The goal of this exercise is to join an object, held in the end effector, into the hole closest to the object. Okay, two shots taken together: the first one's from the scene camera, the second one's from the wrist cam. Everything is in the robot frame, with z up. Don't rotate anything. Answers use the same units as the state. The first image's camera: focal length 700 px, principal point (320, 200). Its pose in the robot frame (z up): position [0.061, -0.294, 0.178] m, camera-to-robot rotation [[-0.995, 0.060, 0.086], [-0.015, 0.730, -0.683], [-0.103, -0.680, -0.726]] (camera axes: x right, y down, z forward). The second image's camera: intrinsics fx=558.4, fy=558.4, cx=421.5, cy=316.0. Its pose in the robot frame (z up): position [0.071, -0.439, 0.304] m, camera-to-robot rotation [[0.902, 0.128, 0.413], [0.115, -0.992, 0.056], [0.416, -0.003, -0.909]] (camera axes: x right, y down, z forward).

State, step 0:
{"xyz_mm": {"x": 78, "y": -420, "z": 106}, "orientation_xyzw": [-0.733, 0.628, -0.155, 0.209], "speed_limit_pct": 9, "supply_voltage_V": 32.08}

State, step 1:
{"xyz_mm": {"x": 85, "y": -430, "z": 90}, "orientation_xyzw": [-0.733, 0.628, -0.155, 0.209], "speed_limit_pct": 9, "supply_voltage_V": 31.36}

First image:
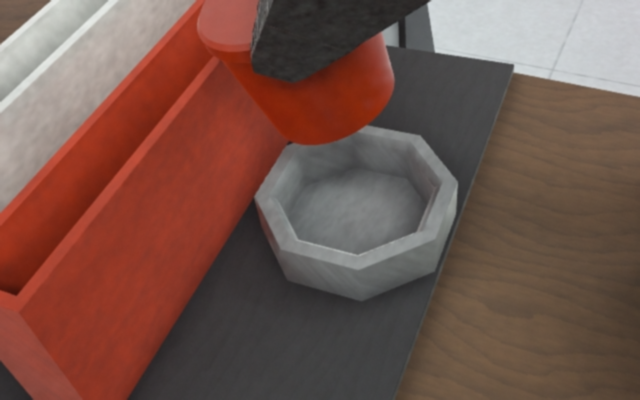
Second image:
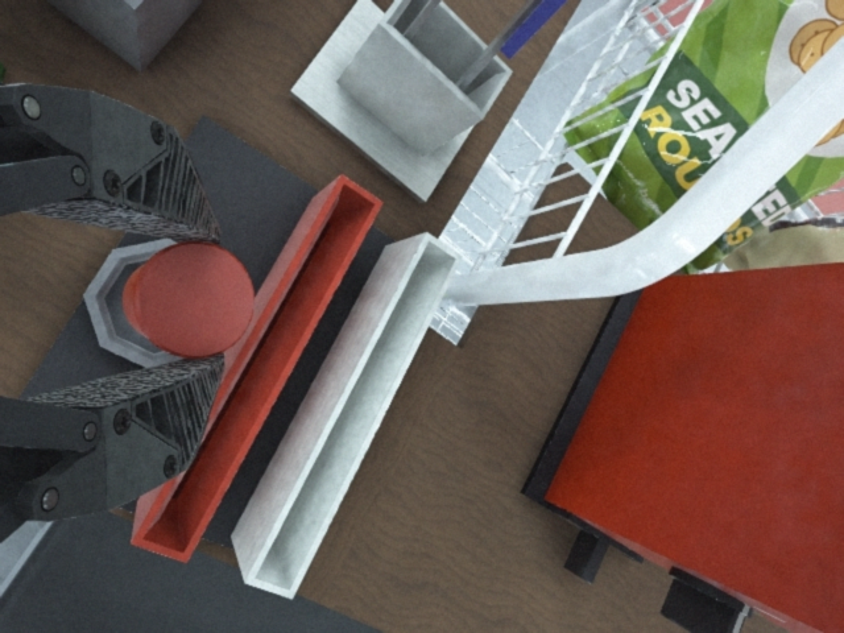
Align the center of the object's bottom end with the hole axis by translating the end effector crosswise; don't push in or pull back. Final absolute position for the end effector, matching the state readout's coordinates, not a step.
{"x": 82, "y": -431, "z": 90}

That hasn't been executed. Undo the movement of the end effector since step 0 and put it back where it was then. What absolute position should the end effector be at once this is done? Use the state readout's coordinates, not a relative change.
{"x": 78, "y": -420, "z": 106}
